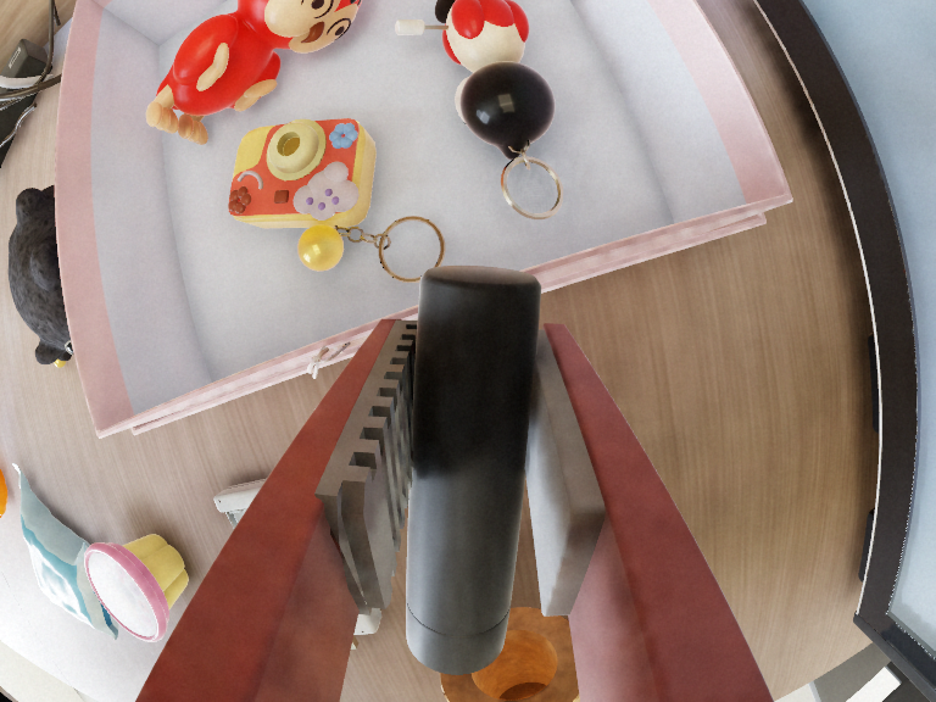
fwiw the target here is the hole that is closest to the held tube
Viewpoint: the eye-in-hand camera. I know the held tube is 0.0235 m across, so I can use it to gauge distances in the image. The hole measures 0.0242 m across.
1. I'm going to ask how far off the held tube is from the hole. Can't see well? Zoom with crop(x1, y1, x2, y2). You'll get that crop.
crop(130, 122, 710, 702)
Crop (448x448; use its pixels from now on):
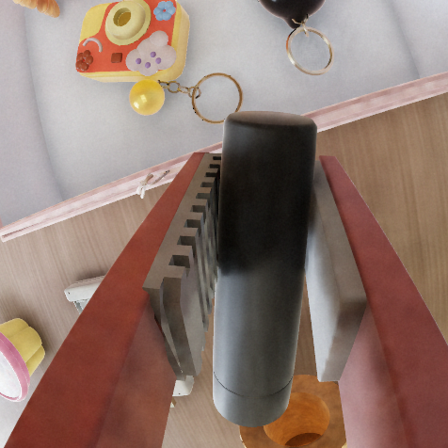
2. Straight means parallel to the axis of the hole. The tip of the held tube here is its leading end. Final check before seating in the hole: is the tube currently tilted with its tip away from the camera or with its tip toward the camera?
It is tilted with its tip 5° away from the camera.
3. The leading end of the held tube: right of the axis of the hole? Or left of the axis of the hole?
left
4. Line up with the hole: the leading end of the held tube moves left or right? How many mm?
right, 11.5 mm
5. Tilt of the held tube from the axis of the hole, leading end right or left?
left
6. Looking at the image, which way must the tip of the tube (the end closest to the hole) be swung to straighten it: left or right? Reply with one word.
right
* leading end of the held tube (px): [251, 397]
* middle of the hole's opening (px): [296, 418]
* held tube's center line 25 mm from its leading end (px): [254, 348]
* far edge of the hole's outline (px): [285, 394]
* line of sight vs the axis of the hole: 29 degrees
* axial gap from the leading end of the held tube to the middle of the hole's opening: 22.5 mm
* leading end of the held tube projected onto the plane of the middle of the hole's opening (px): [265, 427]
